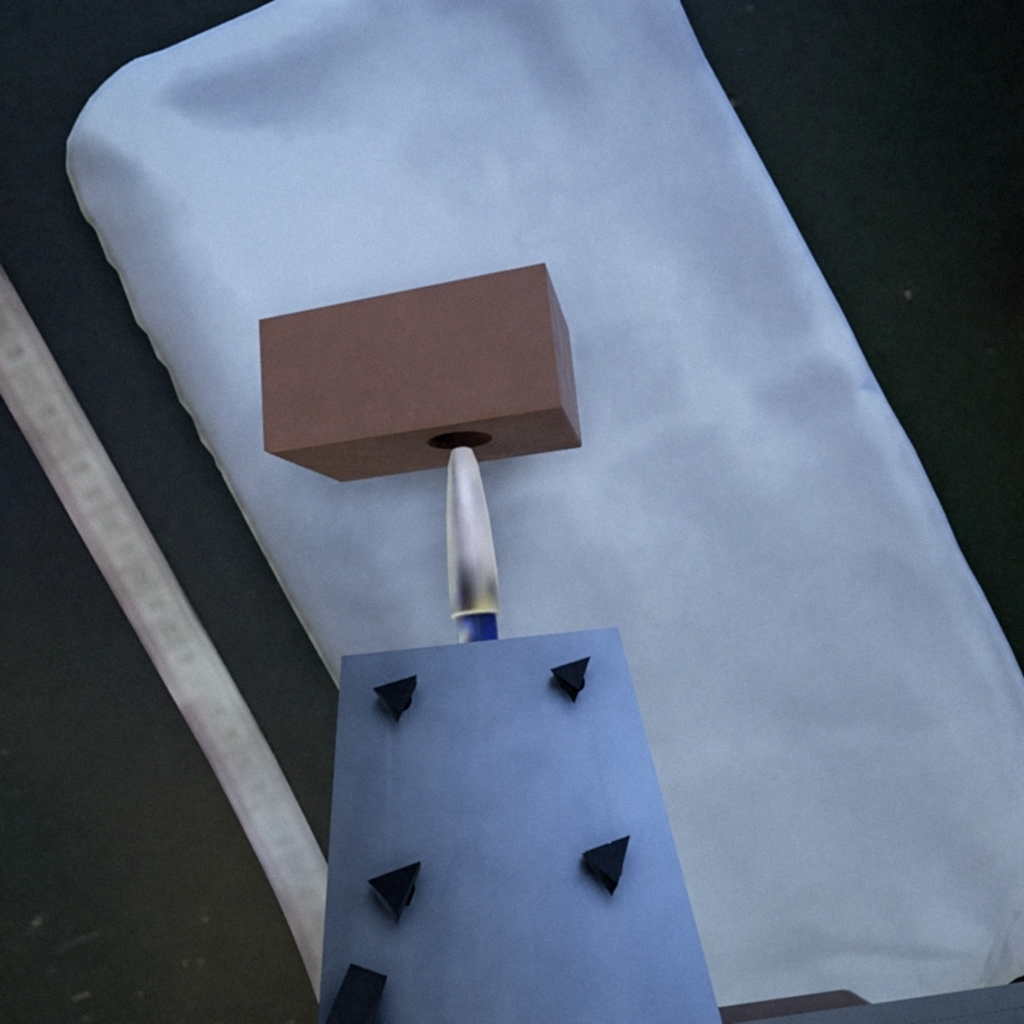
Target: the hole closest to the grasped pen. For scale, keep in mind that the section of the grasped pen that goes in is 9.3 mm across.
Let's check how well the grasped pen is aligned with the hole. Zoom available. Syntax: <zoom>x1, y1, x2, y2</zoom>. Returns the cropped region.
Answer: <zoom>340, 400, 590, 650</zoom>
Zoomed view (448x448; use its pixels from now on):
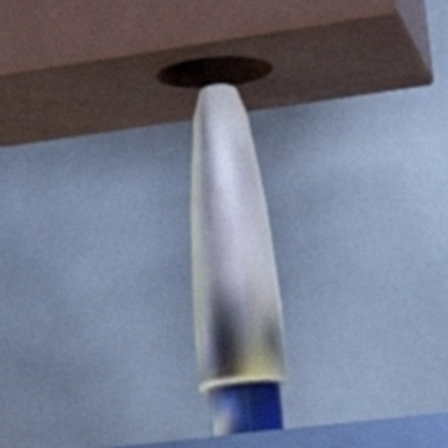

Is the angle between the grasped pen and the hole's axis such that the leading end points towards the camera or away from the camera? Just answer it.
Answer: away

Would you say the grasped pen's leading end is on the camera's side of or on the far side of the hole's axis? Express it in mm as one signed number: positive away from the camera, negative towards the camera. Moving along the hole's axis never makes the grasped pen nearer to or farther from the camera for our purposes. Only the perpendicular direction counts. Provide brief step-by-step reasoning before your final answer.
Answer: Leading end at (217, 87), hole at (214, 73)
Gap along the axis ≈ 1.4 mm
Pushed straight in, it lands at (216, 76)
Its miss has a component of 3.3 px away from the camera
Scale that way ≈ 2.21 px/mm
Offset = 3.3 / 2.21 = 1.5 mm
Answer: 1.5

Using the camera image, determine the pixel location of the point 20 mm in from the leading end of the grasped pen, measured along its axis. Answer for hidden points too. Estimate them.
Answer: (232, 248)

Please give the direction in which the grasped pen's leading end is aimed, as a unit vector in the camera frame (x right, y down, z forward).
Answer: [-0.10, -0.95, 0.29]

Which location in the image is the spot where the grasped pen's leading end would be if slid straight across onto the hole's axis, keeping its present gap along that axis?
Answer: (215, 84)

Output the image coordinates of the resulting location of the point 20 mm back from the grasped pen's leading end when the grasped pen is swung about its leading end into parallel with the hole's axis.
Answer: (232, 253)

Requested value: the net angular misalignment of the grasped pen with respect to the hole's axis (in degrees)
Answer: 8
